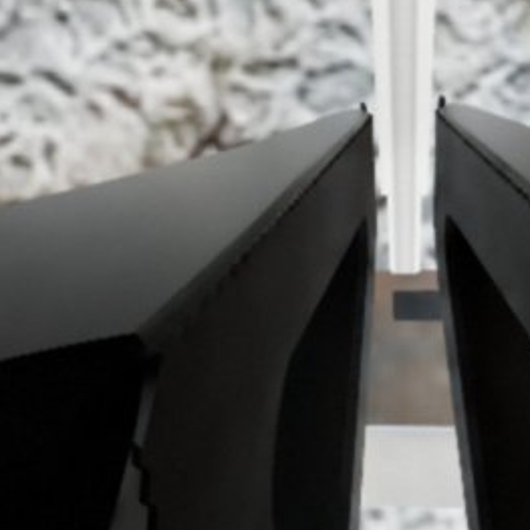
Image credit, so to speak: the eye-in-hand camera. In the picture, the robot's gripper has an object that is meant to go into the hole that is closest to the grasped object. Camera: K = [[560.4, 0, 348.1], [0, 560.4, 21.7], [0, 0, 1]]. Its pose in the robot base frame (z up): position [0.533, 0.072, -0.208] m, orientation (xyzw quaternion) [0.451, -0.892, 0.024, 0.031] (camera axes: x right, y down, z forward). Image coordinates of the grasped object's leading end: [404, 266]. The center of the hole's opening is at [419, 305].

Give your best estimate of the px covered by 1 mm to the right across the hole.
4.8
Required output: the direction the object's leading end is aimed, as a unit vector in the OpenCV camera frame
[0.06, 0.80, 0.60]
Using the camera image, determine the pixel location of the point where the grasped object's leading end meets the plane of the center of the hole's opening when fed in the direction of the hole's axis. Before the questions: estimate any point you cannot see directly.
[405, 318]
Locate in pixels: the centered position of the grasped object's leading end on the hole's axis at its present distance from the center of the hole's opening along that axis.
[420, 252]
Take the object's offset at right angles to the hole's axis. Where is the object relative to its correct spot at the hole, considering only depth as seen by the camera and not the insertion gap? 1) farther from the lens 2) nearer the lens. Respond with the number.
2
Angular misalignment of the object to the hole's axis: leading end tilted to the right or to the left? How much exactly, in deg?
0°
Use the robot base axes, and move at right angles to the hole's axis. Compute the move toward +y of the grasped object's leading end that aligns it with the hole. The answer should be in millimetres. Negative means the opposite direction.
-4
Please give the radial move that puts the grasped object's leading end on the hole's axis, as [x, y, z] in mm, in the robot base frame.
[-0.6, -3.8, -1.8]
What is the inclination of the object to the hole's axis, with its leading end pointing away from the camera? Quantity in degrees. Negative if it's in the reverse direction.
3
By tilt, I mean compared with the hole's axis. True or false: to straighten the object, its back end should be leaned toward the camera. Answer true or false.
false
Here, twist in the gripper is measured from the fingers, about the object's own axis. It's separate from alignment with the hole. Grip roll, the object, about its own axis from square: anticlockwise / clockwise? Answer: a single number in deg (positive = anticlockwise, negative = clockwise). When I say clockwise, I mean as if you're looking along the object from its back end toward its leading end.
1
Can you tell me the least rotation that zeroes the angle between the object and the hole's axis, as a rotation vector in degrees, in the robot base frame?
[2, 2, 0]
